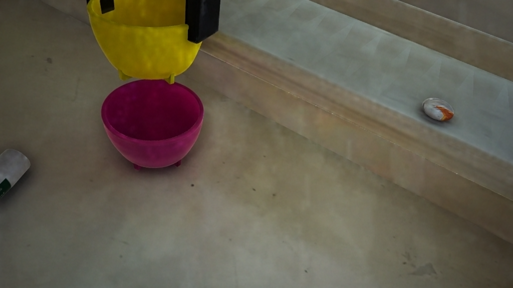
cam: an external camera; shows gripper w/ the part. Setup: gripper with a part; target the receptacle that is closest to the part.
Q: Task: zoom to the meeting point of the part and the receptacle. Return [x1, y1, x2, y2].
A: [60, 0, 310, 250]
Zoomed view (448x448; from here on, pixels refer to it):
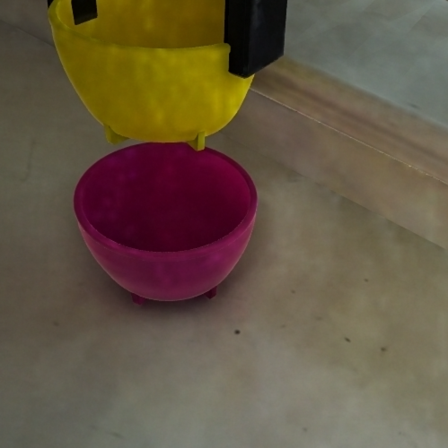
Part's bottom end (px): [165, 119]
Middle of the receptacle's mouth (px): [168, 193]
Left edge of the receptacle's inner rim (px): [80, 196]
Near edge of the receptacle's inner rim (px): [171, 251]
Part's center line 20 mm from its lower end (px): [162, 59]
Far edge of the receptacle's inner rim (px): [165, 143]
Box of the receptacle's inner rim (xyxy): [80, 143, 250, 251]
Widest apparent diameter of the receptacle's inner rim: 170 px
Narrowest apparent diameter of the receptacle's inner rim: 107 px
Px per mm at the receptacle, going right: 3.1
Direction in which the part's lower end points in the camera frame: [-0.12, 0.78, 0.61]
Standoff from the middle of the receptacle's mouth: 23.2 mm
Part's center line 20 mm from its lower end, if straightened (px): [162, 63]
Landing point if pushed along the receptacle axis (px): [169, 176]
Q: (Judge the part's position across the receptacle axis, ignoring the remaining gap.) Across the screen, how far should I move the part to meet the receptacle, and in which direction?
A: 0.6 mm to the left
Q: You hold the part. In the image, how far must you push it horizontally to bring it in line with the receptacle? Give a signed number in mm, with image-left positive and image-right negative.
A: +0.6 mm
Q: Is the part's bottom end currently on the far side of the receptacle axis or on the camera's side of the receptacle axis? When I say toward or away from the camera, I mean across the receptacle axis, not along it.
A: Far side
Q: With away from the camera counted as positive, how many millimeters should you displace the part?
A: -8.6 mm
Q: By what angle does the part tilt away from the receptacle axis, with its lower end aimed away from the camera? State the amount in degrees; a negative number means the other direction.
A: -7
